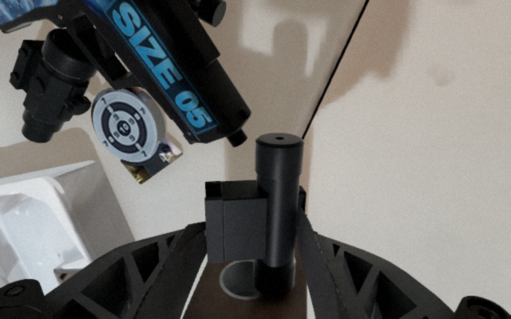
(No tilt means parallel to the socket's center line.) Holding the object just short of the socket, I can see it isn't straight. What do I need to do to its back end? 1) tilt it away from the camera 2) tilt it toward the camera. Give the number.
2

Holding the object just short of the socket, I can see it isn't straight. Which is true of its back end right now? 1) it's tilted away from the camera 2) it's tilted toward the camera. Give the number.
1

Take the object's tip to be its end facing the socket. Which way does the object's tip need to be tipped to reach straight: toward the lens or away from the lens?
Away from the lens, by 2°.

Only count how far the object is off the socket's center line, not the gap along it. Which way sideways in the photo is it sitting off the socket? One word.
right

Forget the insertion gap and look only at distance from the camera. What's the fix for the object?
Move it away from the camera.

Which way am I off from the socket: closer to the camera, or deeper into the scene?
Closer to the camera.
